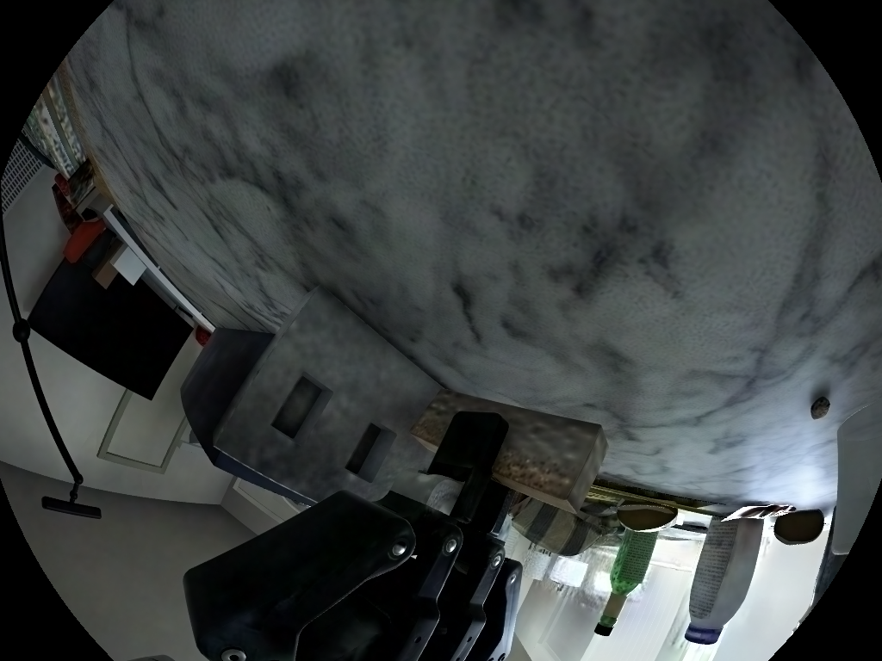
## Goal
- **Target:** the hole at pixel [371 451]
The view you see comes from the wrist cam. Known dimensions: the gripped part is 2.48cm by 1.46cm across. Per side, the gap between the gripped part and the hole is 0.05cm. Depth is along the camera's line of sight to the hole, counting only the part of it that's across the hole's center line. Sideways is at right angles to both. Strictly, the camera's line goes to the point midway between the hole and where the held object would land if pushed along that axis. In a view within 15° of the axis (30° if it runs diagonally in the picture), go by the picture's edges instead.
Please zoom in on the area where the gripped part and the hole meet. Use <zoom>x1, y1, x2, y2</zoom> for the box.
<zoom>300, 251, 710, 661</zoom>
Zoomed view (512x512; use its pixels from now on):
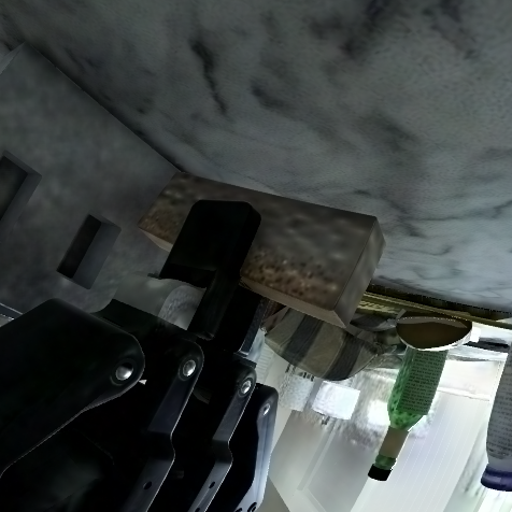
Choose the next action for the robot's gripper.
Tilt the gripped part's back end 7 degrees up in the image, pivoting on its leading end. Roll it 8 degrees counterclockwise, as seen from its back end. Shift the gripped part 22 mm down in the image and 19 mm toward the camera. Then guide it straight in.
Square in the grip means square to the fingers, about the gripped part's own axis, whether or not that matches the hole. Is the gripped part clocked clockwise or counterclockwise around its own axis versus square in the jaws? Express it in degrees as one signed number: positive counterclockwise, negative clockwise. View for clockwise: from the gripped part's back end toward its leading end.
-4
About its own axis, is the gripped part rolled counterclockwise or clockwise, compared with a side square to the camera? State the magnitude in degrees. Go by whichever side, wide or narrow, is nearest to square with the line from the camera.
clockwise, 19 degrees
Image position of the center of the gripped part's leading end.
(167, 208)
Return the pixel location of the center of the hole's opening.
(89, 250)
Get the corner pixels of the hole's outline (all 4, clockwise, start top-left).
(90, 208), (122, 228), (89, 290), (54, 273)
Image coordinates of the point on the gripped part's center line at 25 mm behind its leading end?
(216, 227)
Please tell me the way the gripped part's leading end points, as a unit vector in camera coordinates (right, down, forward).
[-0.62, -0.03, 0.78]
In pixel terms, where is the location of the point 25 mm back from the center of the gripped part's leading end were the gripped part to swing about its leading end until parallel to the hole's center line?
(218, 217)
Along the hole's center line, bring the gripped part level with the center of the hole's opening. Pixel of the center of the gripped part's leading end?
(148, 205)
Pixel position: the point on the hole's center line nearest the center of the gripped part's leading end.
(106, 257)
